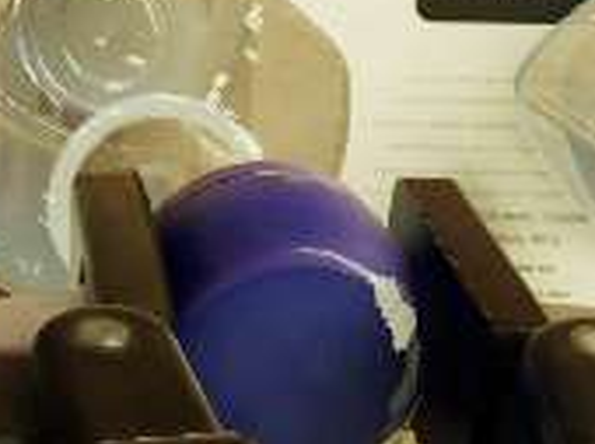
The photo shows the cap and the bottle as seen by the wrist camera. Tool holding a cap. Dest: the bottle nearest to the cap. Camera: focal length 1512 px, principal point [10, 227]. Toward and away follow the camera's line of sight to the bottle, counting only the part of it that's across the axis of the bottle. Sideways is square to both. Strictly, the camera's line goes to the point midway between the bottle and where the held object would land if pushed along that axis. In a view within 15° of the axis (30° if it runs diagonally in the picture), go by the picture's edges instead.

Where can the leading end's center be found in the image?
[254, 277]
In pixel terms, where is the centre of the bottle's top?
[169, 243]
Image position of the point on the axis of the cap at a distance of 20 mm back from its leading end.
[290, 367]
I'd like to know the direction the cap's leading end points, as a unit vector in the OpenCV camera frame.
[-0.03, -0.42, 0.91]
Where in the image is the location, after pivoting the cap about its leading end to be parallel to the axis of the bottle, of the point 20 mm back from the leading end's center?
[282, 341]
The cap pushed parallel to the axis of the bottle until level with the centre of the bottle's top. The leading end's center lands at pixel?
[220, 195]
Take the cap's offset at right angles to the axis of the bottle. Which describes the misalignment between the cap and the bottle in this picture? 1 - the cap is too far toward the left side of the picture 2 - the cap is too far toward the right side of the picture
2
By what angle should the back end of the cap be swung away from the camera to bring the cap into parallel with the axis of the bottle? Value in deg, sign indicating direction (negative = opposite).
-9
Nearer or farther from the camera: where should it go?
farther
